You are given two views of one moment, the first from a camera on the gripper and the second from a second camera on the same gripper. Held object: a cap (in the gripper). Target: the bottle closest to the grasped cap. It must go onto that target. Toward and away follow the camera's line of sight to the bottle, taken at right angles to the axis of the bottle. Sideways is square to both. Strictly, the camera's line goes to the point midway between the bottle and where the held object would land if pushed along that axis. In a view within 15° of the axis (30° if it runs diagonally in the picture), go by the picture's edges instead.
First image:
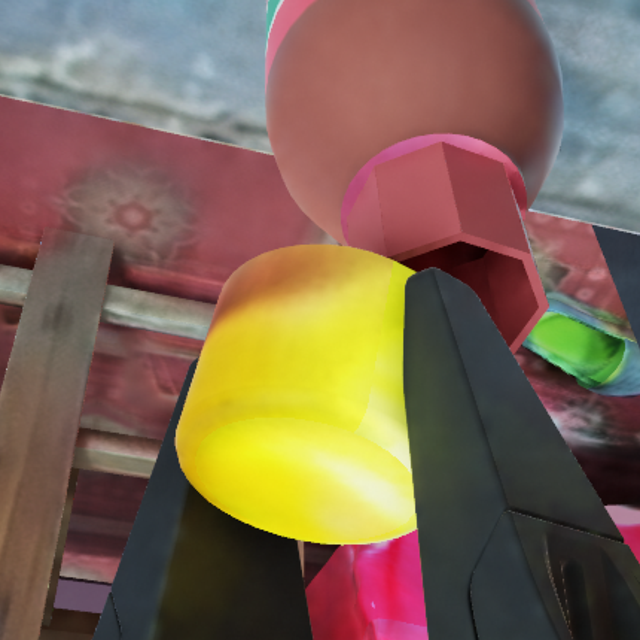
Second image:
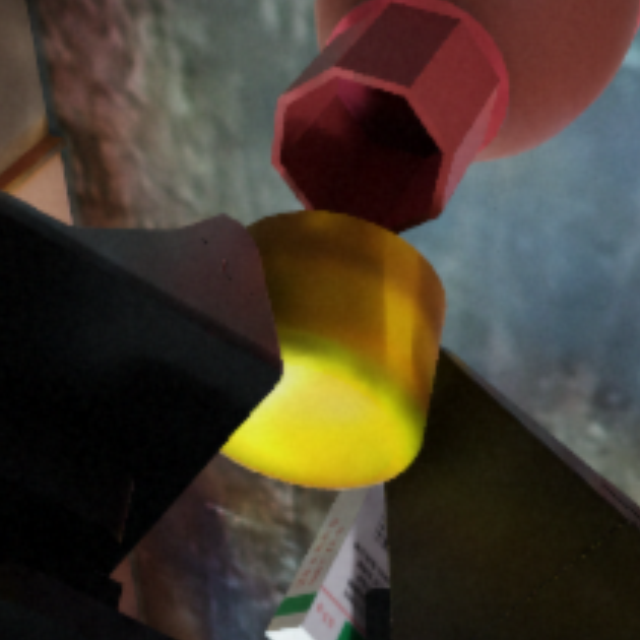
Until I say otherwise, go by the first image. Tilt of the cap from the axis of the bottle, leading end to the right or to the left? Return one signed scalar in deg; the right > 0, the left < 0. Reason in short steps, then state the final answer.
Leading end at [340, 320]
20 mm back along its center line: [314, 440]
If it were straight, that would be at [348, 429]
The difference has a component of 35.8 px to the left
At about 7.92 px/mm, that's 35.8 / 7.92 = 4.5 mm
Its back end leans asin(4.5 / 20) = 13° that way, so its leading end points to the right
Answer: 13
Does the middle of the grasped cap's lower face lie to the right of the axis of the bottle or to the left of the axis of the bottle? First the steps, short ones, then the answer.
Leading end at [340, 320], bottle at [452, 309]
Gap along the axis ≈ 7.5 mm
Pushed straight on, it lands at [337, 285]
Its miss has a component of 110.4 px to the left
Scale that way ≈ 6.84 px/mm
Offset = 110.4 / 6.84 = 16.1 mm
Answer: Left
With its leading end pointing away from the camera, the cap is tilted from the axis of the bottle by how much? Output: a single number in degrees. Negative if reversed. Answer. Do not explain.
-6
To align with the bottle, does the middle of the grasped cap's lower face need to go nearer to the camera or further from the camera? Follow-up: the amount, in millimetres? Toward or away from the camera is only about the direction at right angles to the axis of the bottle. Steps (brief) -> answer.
The first image: leading end at [340, 320], bottle at [452, 309]
The second image: leading end at [333, 283], bottle at [357, 158]
Let g be the gap along the axis, d the offset away from the first image's camera, and s the offset to the right in the first image
s ≈ -16.1 mm
In the first image it looks -1.5 mm out along the axis: 0.68 g + 0.73 d + 0.06 s = -1.5
In the second image it looks 17.1 mm out along the axis: 0.6 g - 0.64 d - 0.47 s = 17.1
Solving: g = 7.6 mm, d = -7.8 mm
Answer: Further, 7.8 mm
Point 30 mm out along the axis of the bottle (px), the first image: [484, 468]
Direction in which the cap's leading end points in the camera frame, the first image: [0.18, -0.76, 0.63]
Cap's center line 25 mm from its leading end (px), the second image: [295, 417]
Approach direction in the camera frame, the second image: [0.48, -0.58, 0.66]
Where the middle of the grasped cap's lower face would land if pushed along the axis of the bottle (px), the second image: [351, 256]
